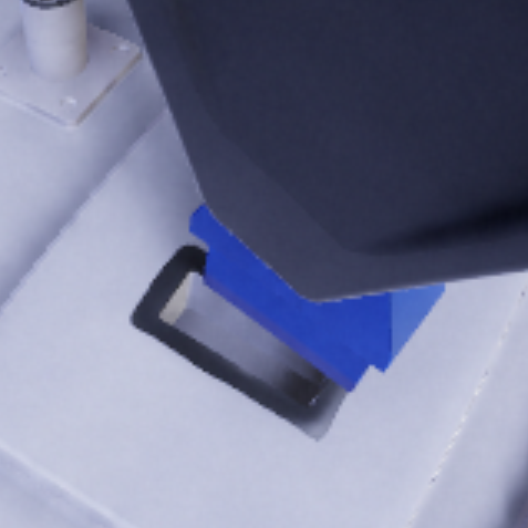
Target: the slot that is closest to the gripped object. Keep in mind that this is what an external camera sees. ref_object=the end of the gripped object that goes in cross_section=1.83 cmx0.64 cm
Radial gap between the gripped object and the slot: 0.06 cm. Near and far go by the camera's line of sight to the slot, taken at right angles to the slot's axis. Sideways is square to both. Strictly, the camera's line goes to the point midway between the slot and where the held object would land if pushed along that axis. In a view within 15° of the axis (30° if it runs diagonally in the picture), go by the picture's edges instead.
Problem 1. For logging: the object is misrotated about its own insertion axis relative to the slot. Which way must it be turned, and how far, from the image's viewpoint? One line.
counterclockwise 7 degrees
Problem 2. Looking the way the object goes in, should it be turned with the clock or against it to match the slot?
Against it
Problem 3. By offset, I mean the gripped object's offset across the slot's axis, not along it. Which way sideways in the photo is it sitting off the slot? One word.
right
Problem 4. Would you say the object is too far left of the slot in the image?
No
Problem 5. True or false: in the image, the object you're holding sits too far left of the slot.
False
